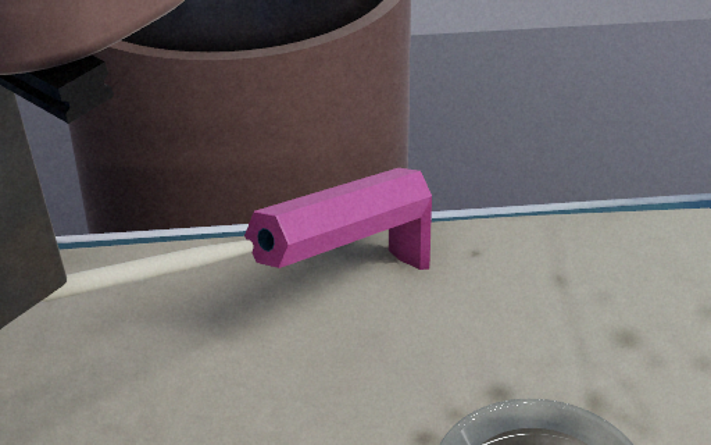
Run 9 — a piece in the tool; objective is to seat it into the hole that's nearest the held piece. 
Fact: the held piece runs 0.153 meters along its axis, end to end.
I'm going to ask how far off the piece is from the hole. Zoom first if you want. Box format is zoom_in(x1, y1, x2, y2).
zoom_in(170, 180, 310, 320)
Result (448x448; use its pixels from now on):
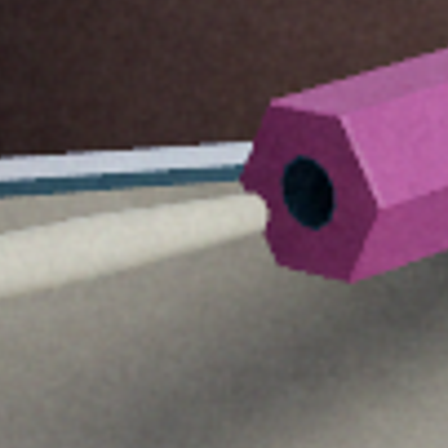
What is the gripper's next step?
Swing the piece's tail end 4 degrees toward the bottom of the picture and 2 degrees to the far side, pivoting on its leading end. Then push it straight in.
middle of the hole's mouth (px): x=308, y=193
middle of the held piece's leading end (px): x=256, y=212
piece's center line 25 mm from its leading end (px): x=18, y=264
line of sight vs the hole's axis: 47 degrees
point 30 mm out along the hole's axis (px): x=25, y=286
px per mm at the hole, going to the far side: 8.5
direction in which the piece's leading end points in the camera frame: [0.63, -0.14, 0.76]
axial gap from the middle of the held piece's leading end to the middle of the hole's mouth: 5.6 mm
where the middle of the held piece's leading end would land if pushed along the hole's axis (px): x=306, y=196
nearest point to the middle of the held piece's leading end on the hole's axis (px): x=258, y=209
